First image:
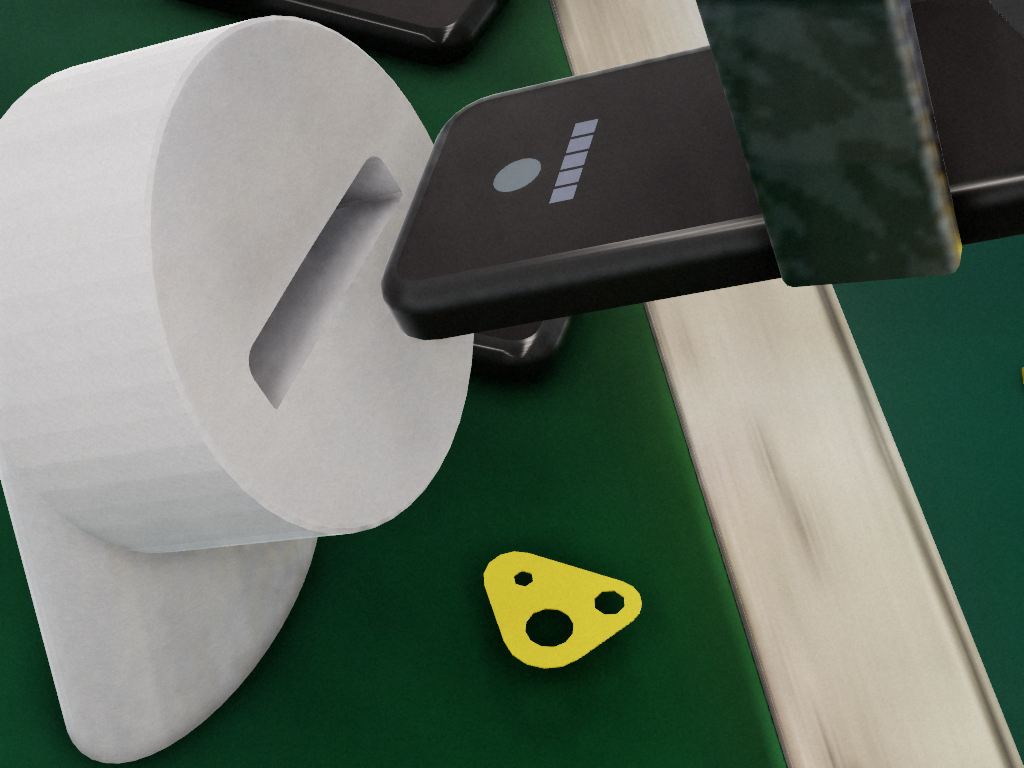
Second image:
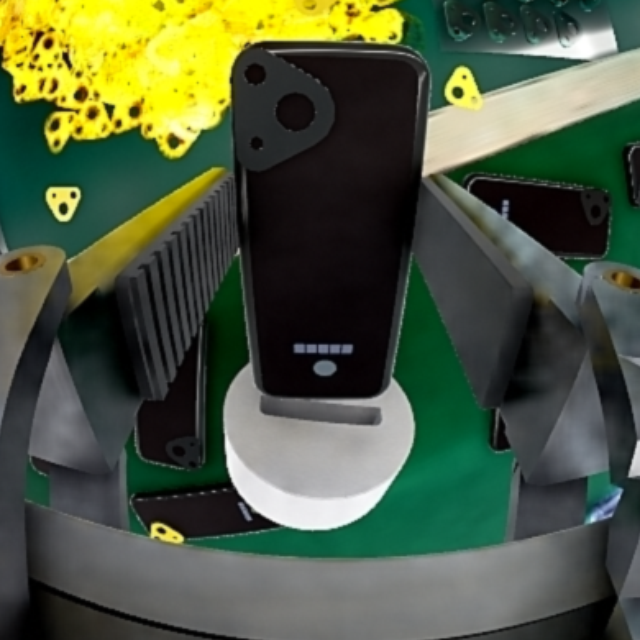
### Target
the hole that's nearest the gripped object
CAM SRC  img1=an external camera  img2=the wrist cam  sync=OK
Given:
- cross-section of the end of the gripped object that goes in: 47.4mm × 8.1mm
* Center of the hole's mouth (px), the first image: [326, 273]
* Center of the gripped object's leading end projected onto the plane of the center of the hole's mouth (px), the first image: [316, 239]
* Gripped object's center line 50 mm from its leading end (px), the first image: [743, 152]
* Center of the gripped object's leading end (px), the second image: [321, 394]

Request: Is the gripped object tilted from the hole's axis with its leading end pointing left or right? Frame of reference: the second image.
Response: Right

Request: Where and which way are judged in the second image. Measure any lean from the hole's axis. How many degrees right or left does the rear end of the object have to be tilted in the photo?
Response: 8° right.

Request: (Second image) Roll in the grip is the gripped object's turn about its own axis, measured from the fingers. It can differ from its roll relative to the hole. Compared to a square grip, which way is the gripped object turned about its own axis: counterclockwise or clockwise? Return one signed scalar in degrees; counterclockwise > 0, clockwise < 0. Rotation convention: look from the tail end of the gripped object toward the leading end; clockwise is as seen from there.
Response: 1
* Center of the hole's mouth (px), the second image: [321, 411]
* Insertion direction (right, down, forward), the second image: [-0.15, 0.85, 0.50]
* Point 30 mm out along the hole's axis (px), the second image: [333, 364]
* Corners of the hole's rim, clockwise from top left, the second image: [261, 394], [380, 407], [382, 426], [258, 414]
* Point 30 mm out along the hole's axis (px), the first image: [494, 242]
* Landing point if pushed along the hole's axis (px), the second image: [315, 421]
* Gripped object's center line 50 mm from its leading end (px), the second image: [324, 279]

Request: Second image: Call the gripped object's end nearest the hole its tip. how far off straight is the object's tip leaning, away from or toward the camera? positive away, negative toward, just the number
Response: -3°

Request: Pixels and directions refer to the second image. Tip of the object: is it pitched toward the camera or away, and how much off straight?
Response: Toward, 3°

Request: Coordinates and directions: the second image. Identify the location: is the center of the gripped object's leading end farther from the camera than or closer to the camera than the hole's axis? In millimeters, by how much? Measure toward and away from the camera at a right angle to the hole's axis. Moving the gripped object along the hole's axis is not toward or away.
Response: Closer, 5 mm

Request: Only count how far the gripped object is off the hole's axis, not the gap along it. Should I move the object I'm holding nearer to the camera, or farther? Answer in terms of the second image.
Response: I should move it farther.
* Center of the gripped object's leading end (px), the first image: [415, 220]
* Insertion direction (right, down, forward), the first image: [-0.83, 0.12, 0.55]

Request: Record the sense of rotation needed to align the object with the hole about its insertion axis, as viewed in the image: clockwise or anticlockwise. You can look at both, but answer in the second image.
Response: clockwise

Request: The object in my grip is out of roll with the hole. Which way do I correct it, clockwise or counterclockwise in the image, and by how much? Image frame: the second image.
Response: Clockwise, by 2°.
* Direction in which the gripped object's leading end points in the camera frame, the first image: [-0.89, 0.15, 0.43]
